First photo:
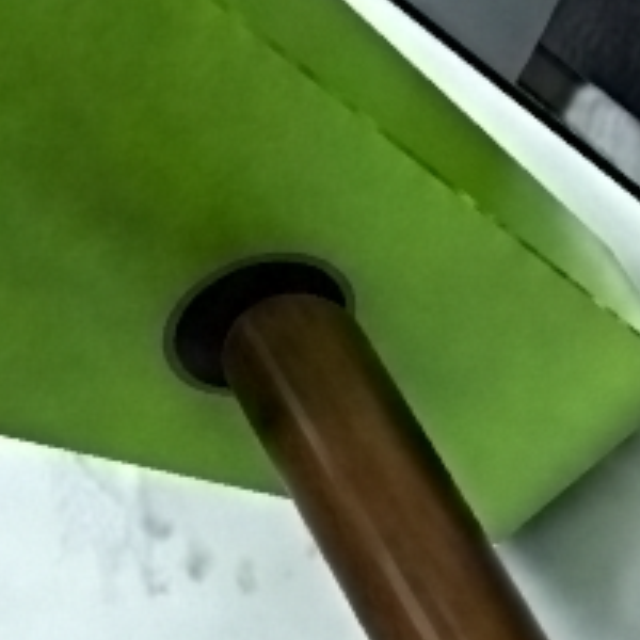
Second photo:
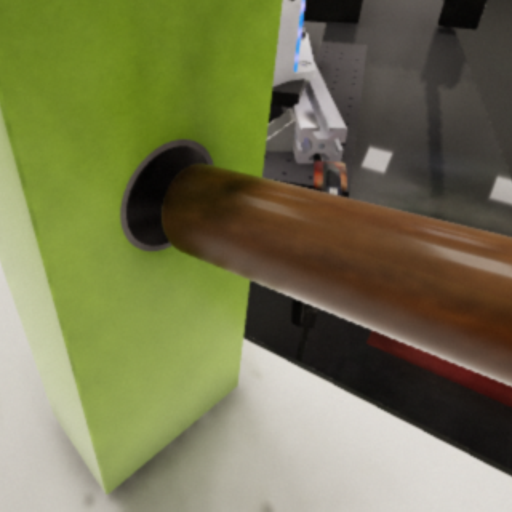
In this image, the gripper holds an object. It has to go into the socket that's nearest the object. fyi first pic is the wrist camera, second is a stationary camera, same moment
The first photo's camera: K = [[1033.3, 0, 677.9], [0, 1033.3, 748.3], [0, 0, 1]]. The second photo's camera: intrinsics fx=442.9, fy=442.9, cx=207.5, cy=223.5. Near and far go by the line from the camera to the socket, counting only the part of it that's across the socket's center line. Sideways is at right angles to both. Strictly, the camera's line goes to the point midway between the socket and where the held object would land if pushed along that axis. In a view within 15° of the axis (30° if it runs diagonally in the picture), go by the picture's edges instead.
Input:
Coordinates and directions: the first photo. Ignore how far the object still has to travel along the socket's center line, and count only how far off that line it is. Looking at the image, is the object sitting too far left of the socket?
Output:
No

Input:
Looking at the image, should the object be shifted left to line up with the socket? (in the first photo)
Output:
Yes

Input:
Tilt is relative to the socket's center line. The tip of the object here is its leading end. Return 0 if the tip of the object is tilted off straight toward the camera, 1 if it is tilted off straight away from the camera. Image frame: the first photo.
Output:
1

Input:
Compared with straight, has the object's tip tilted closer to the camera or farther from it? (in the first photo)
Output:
Farther from the camera.
